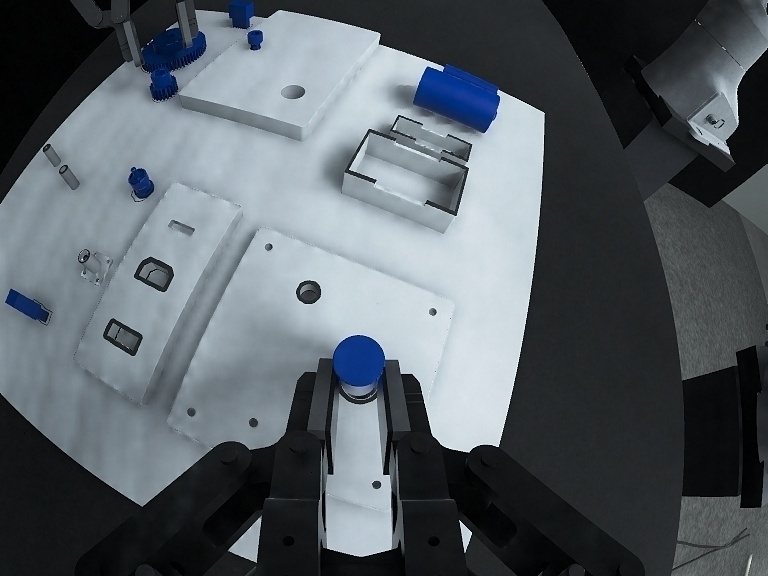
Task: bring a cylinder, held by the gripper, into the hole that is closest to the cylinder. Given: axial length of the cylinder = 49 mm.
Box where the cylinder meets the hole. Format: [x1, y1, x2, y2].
[290, 340, 390, 440]
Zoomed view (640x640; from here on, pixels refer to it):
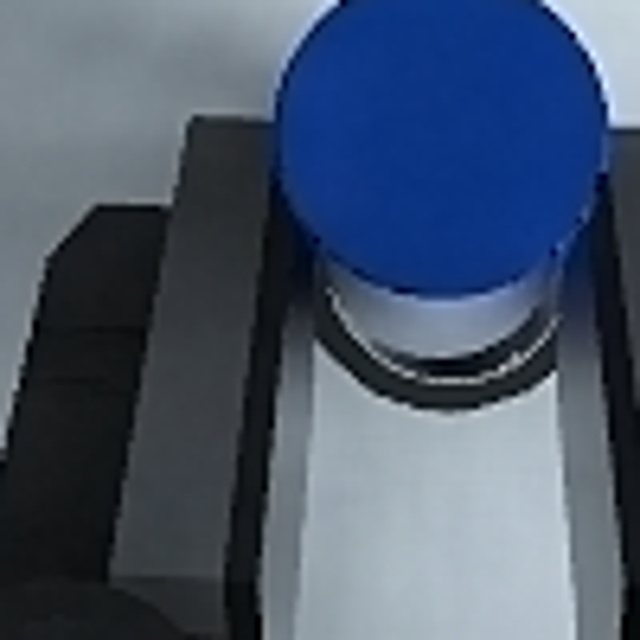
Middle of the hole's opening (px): [449, 264]
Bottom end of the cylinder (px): [438, 241]
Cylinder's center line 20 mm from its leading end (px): [439, 206]
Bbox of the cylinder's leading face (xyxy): [320, 127, 555, 358]
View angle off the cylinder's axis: 6°
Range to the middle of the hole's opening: 16.6 cm
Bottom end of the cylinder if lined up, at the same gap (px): [464, 249]
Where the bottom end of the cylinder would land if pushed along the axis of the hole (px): [424, 256]

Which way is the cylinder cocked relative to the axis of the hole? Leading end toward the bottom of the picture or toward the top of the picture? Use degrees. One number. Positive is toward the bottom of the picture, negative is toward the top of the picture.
-1

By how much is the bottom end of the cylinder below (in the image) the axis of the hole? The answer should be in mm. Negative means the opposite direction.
-0.5

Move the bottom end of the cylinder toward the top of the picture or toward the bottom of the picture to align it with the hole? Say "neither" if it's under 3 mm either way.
neither

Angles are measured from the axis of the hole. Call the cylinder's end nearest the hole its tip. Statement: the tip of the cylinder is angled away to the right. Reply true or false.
true

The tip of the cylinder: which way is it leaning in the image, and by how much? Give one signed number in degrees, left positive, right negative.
-7°
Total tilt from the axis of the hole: 7°
